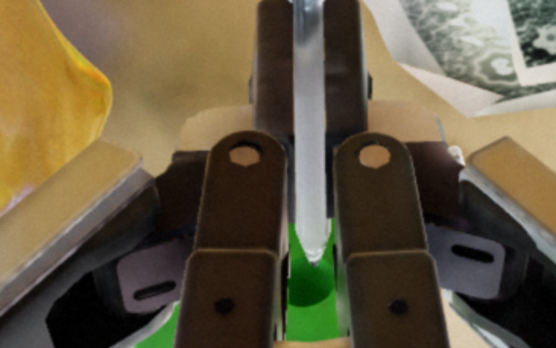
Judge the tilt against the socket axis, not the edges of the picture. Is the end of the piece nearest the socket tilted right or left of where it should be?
left
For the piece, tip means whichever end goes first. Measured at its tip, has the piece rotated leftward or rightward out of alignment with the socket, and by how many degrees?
Leftward, 8°
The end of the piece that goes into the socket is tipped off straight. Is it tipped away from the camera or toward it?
toward
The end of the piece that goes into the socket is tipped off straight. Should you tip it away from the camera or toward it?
away
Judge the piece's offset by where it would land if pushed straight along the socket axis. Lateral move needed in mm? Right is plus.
-3 mm
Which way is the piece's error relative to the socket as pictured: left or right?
Right
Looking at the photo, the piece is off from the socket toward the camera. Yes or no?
No
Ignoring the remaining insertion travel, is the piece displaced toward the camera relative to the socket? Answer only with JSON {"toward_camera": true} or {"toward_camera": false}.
{"toward_camera": false}
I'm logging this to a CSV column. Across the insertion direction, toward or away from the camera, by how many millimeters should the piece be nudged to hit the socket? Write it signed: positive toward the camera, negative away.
2
